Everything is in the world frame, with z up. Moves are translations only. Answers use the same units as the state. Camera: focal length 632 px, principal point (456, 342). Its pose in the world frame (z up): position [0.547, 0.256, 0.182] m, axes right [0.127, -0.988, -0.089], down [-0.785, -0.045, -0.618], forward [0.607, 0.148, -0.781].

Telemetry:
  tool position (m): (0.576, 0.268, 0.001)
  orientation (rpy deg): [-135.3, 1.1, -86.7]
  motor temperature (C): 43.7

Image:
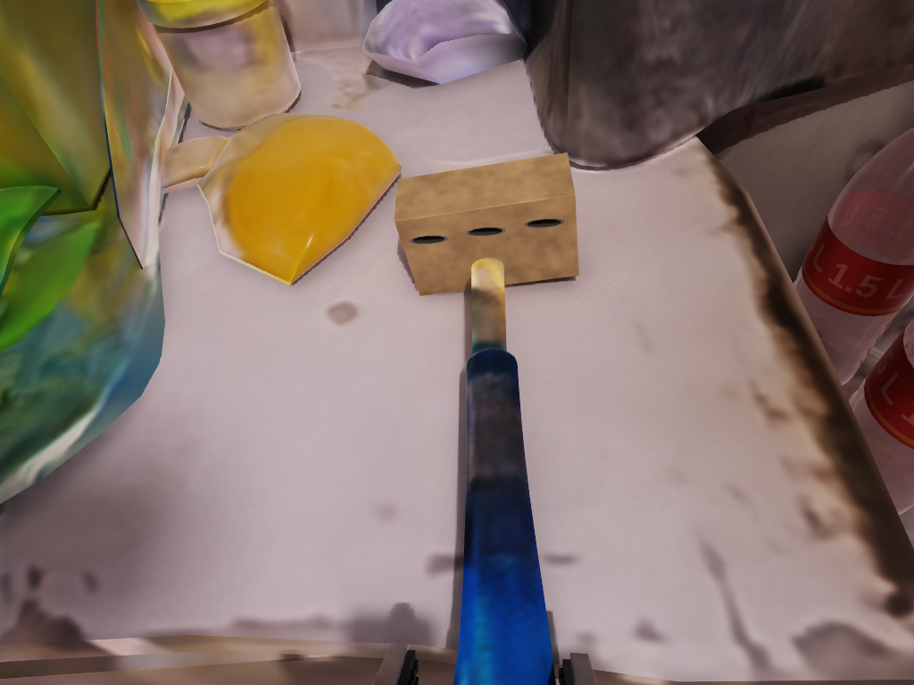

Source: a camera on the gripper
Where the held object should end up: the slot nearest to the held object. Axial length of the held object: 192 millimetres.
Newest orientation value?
[-135.3, 1.1, -86.7]
